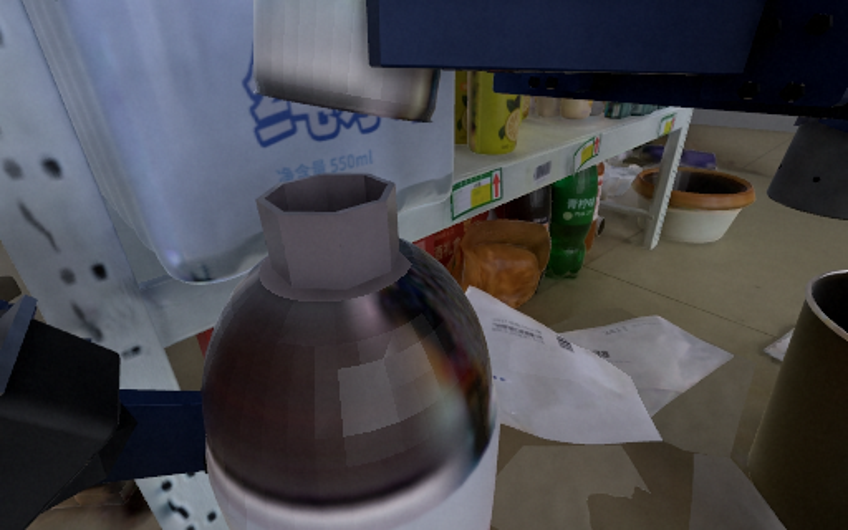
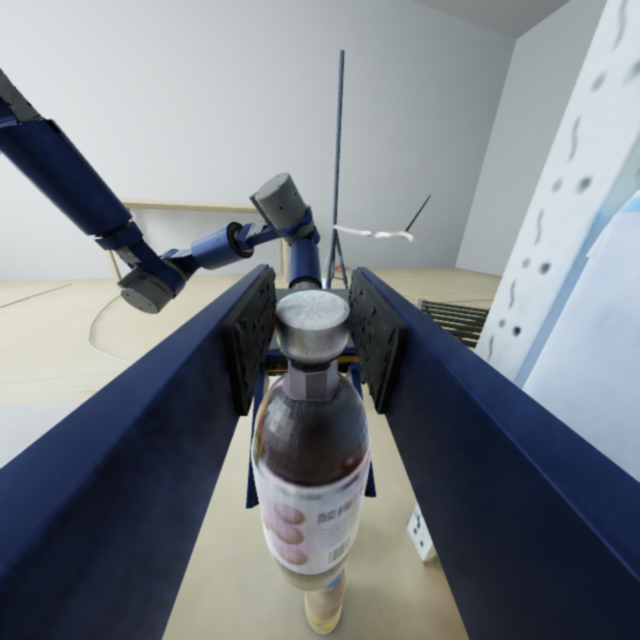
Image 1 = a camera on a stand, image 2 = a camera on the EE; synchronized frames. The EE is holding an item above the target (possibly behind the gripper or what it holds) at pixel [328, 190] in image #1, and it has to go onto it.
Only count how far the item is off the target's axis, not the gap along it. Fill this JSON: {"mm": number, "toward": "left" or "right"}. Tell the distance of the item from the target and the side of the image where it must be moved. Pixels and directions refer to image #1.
{"mm": 5.5, "toward": "left"}
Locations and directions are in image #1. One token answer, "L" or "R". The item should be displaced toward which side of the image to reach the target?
L
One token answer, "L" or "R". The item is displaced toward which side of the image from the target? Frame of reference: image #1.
R
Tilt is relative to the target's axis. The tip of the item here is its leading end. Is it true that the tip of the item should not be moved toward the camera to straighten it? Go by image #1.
Yes
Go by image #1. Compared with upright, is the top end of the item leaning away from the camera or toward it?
away
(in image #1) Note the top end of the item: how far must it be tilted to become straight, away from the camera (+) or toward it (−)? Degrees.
-4°
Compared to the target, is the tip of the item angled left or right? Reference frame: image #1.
Left.
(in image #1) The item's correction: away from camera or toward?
Toward the camera.
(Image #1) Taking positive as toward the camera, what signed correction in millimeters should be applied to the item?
+2.0 mm
